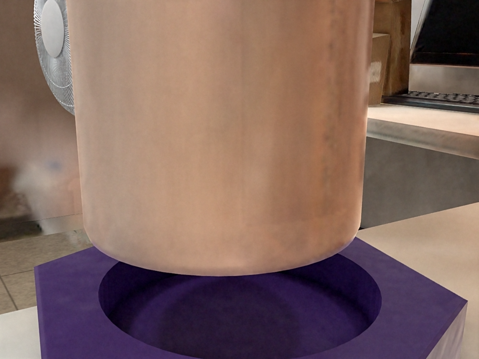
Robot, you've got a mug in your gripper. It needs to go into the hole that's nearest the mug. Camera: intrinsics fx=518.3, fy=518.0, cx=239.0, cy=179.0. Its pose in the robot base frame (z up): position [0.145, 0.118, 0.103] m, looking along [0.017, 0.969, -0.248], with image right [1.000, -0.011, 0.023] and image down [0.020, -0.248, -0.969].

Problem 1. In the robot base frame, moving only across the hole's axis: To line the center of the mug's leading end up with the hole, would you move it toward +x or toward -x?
+x

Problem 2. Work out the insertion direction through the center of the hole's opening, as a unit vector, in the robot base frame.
[0.00, 0.00, -1.00]

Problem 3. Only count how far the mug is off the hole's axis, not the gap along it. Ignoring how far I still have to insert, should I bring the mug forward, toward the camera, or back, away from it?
I should bring it forward.

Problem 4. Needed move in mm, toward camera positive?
3.0 mm

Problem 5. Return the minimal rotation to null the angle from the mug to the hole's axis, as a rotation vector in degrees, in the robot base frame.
[0, 1, 0]

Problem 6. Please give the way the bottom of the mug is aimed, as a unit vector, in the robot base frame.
[0.02, 0.00, -1.00]

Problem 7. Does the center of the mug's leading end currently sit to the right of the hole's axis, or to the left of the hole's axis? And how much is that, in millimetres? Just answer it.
5.6 mm left

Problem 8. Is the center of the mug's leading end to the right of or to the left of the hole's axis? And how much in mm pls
5.6 mm left

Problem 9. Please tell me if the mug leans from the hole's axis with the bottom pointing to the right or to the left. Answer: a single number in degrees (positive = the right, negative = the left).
1
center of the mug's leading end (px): (223, 223)
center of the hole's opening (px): (240, 281)
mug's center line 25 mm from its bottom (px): (222, 143)
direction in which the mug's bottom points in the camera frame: [0.00, 0.97, 0.25]
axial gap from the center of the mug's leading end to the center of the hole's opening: 17.7 mm
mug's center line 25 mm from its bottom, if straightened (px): (224, 143)
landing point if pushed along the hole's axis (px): (222, 276)
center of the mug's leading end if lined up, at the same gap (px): (241, 227)
